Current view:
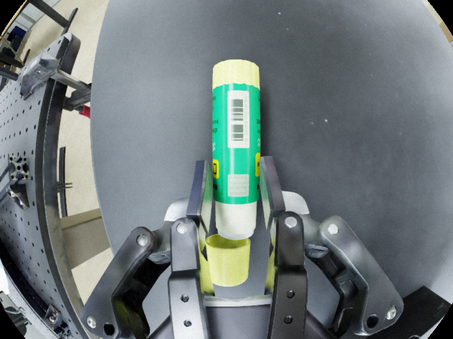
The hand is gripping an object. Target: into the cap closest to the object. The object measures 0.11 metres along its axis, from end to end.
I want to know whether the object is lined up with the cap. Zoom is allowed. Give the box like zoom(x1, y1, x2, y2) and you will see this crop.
zoom(110, 90, 320, 300)
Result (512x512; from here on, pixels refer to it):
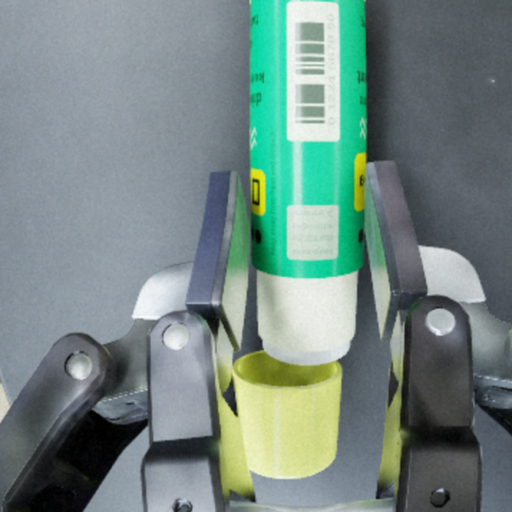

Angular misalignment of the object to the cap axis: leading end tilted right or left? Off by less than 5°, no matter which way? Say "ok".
ok

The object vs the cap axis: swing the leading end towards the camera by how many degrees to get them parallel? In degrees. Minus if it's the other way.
7

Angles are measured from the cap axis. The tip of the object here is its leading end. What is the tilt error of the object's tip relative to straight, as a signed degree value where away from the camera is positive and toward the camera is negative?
+7°

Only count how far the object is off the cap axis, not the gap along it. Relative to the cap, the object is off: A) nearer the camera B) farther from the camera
B

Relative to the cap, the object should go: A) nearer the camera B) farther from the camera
A

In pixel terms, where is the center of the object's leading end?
[306, 345]

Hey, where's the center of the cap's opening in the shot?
[287, 366]

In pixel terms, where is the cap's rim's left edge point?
[237, 364]

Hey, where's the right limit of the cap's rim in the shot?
[336, 367]

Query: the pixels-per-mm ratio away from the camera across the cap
1.3

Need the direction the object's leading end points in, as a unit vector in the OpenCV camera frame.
[0.00, 0.99, 0.12]

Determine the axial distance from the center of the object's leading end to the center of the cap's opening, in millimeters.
5.6 mm

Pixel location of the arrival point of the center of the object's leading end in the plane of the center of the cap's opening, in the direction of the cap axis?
[305, 363]

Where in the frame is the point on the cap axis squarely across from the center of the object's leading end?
[287, 348]
